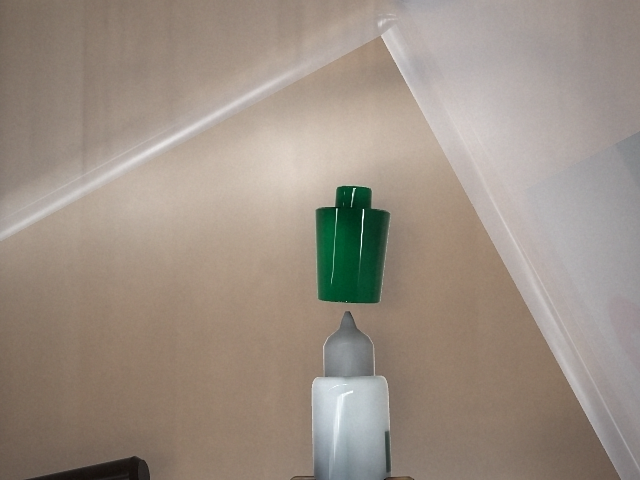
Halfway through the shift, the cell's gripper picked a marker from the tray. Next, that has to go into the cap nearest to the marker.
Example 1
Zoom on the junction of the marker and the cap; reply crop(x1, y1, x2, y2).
crop(230, 210, 500, 480)
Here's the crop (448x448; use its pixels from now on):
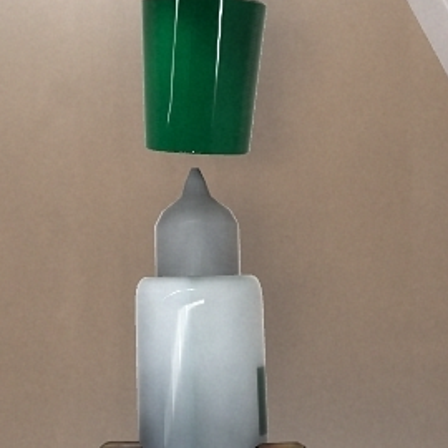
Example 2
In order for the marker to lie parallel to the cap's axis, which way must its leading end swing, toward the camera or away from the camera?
toward
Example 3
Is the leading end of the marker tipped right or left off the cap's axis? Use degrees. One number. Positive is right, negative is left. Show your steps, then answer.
Leading end at [194, 168]
30 mm back along its center line: [201, 388]
If it were straight, that would be at [184, 381]
The difference has a component of 17.1 px right
At about 7.22 px/mm, that's 17.1 / 7.22 = 2.4 mm
Its back end leans asin(2.4 / 30) = 5° that way, so its leading end points left
So: -5
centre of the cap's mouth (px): [196, 151]
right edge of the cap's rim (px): [244, 153]
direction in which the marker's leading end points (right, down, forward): [-0.02, -0.98, 0.20]
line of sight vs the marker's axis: 85 deg
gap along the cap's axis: 2.3 mm
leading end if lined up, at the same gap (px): [196, 167]
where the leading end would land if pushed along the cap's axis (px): [195, 152]
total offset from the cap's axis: 2.6 mm
